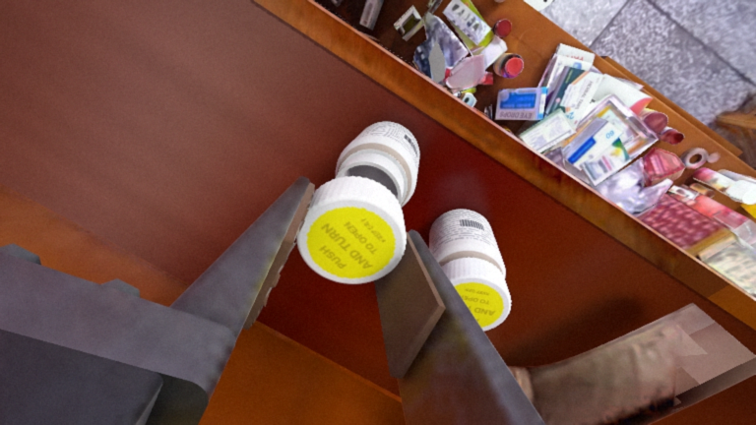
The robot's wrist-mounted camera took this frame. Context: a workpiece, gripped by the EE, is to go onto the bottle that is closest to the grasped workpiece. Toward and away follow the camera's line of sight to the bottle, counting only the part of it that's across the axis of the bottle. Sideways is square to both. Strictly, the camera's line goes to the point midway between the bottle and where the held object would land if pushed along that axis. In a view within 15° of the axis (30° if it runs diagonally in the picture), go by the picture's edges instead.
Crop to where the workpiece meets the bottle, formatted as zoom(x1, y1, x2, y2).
zoom(290, 150, 460, 320)
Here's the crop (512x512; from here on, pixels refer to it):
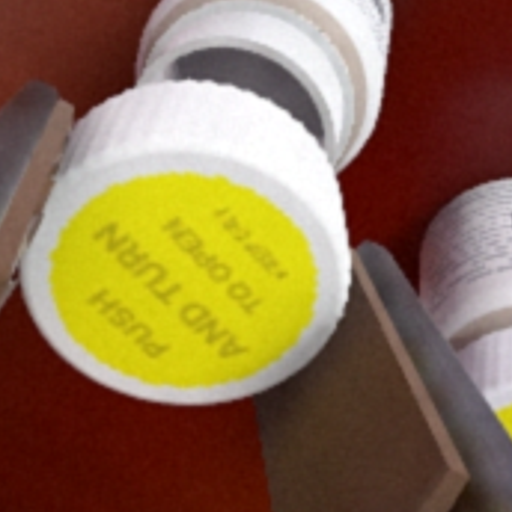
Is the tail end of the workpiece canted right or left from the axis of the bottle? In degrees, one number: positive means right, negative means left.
+10
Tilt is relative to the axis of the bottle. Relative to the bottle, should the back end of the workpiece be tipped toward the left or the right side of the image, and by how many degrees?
Toward the left side, 10 degrees
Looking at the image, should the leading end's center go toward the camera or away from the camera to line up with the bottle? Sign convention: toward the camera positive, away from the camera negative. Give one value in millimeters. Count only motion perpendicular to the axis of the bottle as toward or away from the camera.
+1.7
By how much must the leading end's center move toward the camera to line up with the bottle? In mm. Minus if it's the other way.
+1.7
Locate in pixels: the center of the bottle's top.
(229, 139)
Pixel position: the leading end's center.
(192, 216)
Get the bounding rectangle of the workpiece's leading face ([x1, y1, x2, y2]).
[41, 80, 341, 331]
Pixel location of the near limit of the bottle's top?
(274, 47)
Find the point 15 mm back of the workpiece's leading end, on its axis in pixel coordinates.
(184, 288)
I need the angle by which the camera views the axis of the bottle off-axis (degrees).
26°
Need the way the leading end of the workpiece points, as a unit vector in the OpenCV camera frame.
[-0.01, -0.51, 0.86]
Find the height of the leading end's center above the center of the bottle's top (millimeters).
21.2 mm
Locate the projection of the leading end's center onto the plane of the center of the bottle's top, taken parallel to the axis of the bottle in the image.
(226, 149)
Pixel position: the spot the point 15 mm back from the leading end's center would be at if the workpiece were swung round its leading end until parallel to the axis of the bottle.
(161, 279)
